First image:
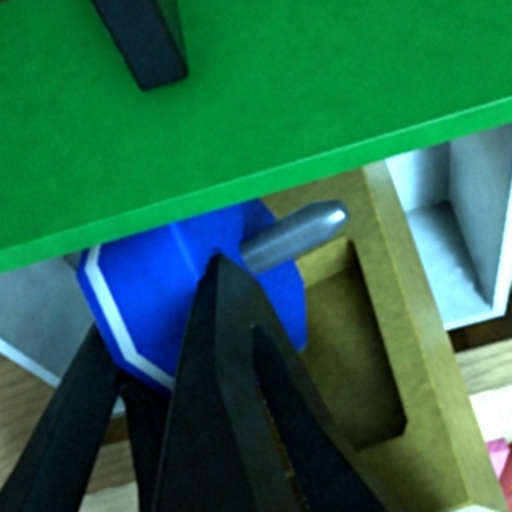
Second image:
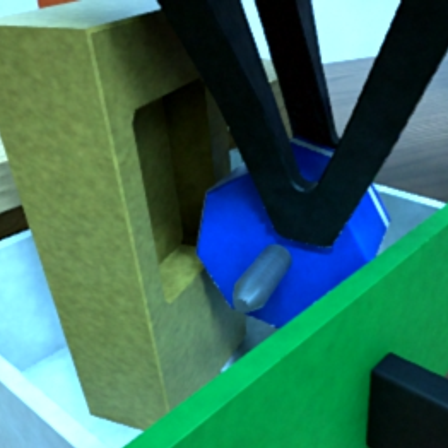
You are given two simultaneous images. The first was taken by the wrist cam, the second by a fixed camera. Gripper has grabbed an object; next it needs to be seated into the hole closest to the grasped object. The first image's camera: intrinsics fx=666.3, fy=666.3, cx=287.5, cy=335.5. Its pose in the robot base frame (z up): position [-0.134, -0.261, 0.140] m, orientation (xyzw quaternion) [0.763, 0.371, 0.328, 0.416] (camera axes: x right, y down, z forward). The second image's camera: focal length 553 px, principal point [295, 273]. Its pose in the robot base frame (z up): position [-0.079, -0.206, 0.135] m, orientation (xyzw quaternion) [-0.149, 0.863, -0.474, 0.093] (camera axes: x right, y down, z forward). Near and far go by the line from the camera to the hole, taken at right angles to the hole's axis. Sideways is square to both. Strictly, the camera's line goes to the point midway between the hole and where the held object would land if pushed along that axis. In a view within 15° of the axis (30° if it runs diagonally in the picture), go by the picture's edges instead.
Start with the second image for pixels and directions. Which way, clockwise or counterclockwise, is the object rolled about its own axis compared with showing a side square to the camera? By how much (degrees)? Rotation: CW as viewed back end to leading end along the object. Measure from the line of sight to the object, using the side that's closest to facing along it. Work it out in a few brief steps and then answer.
Across its leading end, its midline runs from [213, 238] to [226, 171]
Square to the camera, that would run from [205, 242] to [234, 169]
So it's rolled about 31° counterclockwise
Final answer: counterclockwise, 31 degrees

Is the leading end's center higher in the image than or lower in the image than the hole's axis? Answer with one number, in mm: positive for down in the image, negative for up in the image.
2.1

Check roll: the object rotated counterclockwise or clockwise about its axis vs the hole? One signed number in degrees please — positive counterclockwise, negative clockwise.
-3

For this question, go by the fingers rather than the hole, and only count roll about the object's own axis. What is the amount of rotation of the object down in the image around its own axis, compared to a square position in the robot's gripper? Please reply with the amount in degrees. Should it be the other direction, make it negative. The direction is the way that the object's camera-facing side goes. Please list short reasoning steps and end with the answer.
Across its leading end, its midline runs from [213, 238] to [226, 171]
Square in the fingers, that would run from [214, 237] to [226, 171]
So it's rolled about 1° up in the image
Final answer: -1

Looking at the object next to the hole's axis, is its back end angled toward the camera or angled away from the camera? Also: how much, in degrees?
away, 8 degrees

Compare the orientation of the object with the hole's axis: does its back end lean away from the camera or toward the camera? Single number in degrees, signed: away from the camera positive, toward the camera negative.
8

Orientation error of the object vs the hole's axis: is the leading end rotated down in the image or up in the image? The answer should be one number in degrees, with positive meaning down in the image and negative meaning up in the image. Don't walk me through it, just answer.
-13

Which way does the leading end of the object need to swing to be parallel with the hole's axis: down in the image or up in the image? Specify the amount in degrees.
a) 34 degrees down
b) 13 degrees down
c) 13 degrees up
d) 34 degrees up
b

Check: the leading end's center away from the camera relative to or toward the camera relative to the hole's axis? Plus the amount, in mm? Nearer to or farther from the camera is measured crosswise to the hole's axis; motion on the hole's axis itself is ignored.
away, 13.8 mm

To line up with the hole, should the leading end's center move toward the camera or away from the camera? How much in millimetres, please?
toward, 13.8 mm
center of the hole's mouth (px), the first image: [316, 352]
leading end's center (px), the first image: [261, 334]
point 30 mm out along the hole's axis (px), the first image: [241, 308]
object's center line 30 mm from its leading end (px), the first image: [175, 259]
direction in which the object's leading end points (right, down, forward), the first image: [0.56, 0.51, 0.66]
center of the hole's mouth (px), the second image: [184, 192]
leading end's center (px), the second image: [219, 206]
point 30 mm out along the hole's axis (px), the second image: [297, 208]
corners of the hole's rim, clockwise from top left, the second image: [129, 112], [203, 75], [222, 248], [166, 308]
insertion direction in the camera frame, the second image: [-0.94, -0.17, 0.30]
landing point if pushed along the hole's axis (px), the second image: [209, 204]
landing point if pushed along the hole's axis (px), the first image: [268, 338]
